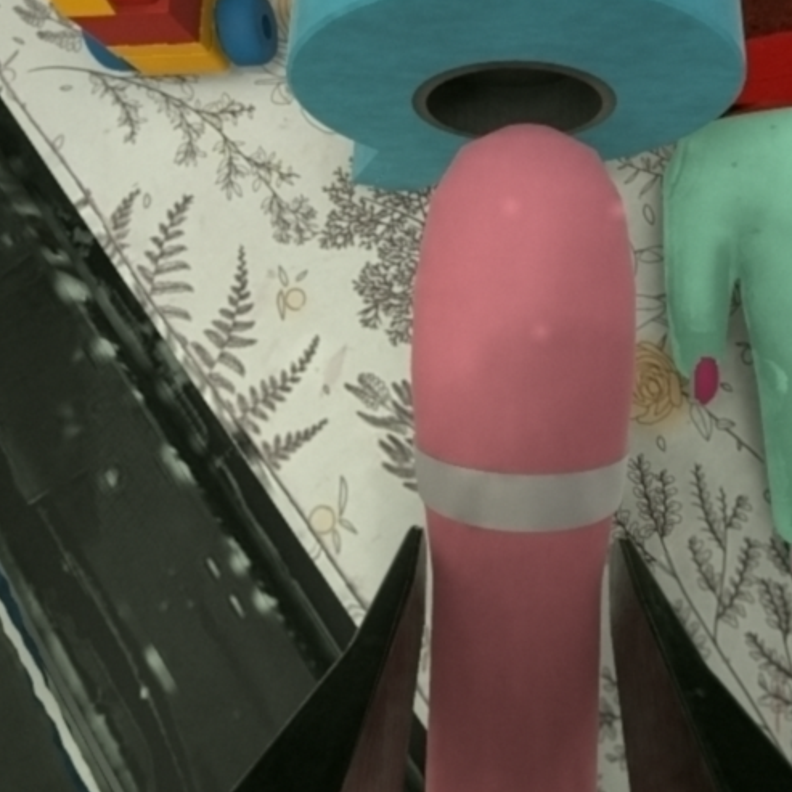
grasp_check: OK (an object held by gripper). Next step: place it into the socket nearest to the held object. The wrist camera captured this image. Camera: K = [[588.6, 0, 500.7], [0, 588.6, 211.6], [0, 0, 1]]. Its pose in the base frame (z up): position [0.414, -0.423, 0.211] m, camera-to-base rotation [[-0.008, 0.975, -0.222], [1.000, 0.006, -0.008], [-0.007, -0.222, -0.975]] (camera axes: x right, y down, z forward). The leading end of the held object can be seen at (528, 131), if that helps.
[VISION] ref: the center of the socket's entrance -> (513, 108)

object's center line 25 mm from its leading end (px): (525, 243)
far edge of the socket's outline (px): (514, 138)
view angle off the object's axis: 76°
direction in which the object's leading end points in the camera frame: [0.03, -0.99, 0.10]
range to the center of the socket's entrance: 14.1 cm
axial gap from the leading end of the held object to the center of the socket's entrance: 8.3 mm
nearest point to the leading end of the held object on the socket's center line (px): (513, 141)
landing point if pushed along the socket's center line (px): (528, 96)
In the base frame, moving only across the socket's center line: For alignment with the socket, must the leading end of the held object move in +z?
no
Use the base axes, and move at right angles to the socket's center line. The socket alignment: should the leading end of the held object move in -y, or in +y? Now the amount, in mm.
3.2 mm -y
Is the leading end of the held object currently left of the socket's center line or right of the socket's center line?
right
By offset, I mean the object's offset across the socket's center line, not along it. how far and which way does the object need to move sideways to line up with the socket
3.4 mm left
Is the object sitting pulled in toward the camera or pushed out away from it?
Pulled in toward the camera, 6.7 mm.
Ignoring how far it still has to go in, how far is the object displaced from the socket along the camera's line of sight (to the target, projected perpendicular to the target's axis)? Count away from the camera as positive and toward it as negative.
-6.7 mm
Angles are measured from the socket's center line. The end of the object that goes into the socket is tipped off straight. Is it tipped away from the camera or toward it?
toward
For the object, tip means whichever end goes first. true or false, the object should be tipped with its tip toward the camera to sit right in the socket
false
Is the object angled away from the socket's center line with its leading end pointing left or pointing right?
right
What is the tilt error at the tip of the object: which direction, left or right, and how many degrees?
Right, 2°
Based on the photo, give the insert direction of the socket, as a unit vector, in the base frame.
[-1.00, 0.00, 0.00]
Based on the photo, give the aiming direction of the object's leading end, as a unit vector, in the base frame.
[-0.99, 0.02, 0.12]
